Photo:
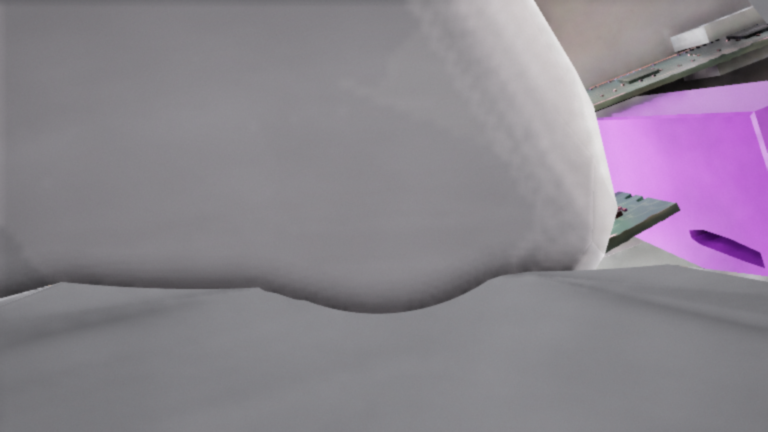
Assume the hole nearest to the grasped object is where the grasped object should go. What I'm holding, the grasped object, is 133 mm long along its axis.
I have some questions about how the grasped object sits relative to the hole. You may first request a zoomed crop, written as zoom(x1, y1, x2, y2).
zoom(488, 40, 768, 320)
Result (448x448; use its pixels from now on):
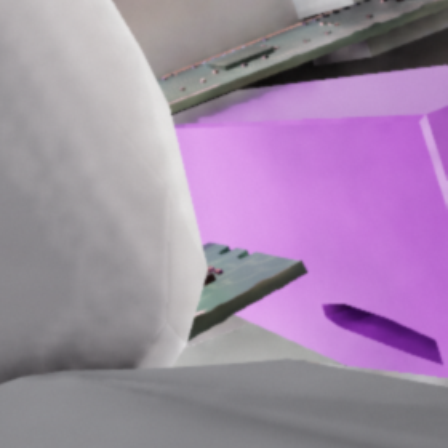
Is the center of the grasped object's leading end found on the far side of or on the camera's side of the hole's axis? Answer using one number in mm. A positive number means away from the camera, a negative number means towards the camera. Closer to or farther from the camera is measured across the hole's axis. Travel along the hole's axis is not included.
-3.5
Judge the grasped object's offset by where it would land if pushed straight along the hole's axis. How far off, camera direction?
3.5 mm too close to the camera.
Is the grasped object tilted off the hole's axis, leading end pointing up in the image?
yes
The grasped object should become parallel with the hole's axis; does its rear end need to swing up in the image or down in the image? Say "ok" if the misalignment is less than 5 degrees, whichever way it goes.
up
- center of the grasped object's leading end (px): (253,254)
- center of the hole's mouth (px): (374,327)
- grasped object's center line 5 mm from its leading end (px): (220,273)
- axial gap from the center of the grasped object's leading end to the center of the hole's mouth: 11.9 mm
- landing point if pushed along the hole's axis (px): (338,222)
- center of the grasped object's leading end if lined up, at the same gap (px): (290,358)
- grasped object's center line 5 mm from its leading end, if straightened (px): (217,268)
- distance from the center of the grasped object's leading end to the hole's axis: 15.0 mm
